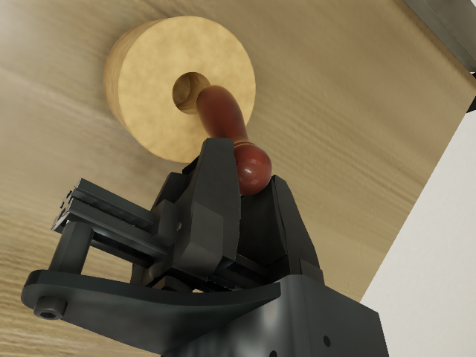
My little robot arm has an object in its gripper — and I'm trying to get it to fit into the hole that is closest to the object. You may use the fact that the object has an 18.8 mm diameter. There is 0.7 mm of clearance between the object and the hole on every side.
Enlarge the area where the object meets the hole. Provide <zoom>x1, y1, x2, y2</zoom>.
<zoom>140, 0, 330, 190</zoom>
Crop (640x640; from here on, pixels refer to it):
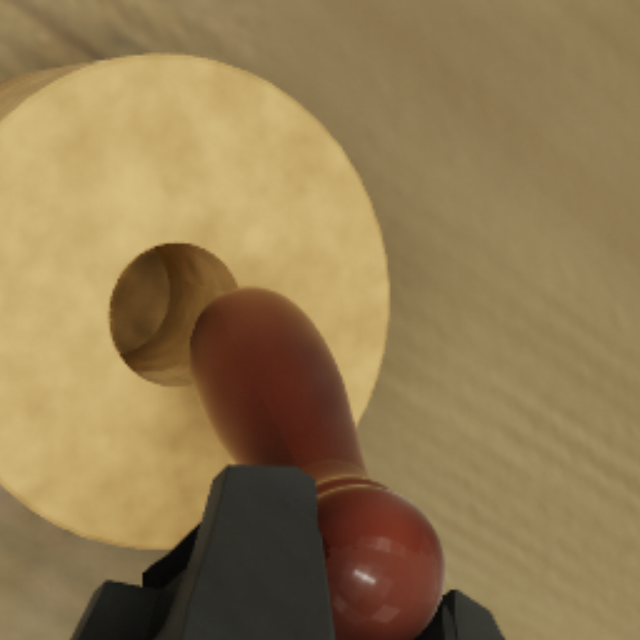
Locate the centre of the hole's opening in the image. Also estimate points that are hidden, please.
(177, 316)
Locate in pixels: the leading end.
(247, 340)
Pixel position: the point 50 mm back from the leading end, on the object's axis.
(328, 510)
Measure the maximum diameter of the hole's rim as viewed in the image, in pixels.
145 px
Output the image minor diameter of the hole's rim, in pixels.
134 px
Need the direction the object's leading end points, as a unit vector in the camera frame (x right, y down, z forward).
[-0.23, -0.54, 0.81]
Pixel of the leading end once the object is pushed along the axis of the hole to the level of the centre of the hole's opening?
(230, 334)
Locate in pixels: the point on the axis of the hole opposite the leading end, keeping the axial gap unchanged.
(193, 321)
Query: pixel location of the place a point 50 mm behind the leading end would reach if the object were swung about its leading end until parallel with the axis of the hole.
(419, 401)
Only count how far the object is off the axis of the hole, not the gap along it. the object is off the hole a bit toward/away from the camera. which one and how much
away, 9 mm
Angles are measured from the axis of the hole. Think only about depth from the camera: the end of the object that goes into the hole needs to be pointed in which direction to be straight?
Toward the camera
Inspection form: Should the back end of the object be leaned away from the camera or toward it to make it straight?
The back end should be leaned 6° away from the camera.
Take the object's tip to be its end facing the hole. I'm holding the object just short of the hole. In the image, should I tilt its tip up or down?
Down
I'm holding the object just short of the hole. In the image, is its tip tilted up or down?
Up
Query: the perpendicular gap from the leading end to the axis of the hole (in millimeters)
9 mm
